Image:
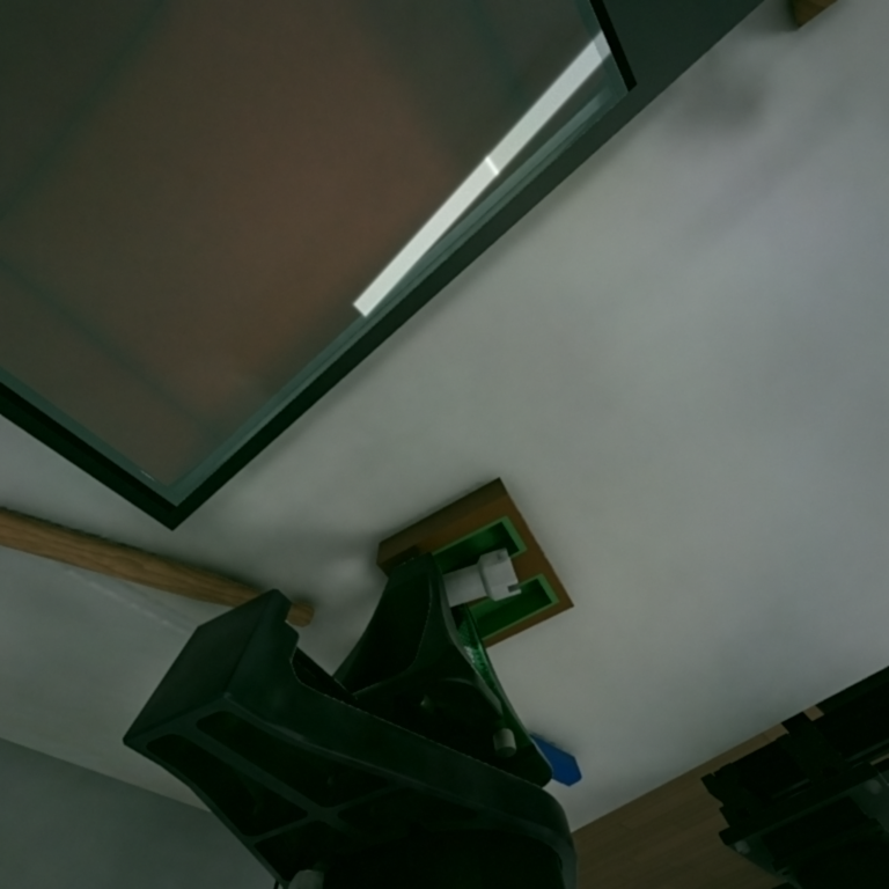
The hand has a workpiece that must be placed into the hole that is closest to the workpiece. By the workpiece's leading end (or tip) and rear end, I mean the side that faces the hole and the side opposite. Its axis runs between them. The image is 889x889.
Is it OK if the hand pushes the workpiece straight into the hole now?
No. Turn the workpiece 11.9° anticlockwise, as seen from its rear end. Move the workpiece 4.3 mm to the right and 2.0 mm nearer to the camera. Then push it straight in.

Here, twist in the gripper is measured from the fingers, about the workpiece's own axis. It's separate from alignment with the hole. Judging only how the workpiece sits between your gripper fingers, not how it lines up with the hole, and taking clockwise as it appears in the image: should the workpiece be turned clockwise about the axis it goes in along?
No

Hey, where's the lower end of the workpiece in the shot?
[463, 567]

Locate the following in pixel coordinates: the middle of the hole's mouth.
[470, 557]

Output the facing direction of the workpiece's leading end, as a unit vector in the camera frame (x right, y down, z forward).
[-0.09, -0.39, 0.92]

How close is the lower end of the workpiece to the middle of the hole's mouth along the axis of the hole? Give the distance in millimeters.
3.4 mm

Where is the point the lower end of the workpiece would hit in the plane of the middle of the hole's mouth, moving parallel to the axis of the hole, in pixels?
[462, 562]

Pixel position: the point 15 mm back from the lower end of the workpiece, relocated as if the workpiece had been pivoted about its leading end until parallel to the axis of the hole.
[467, 590]

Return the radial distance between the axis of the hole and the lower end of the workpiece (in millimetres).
4.7
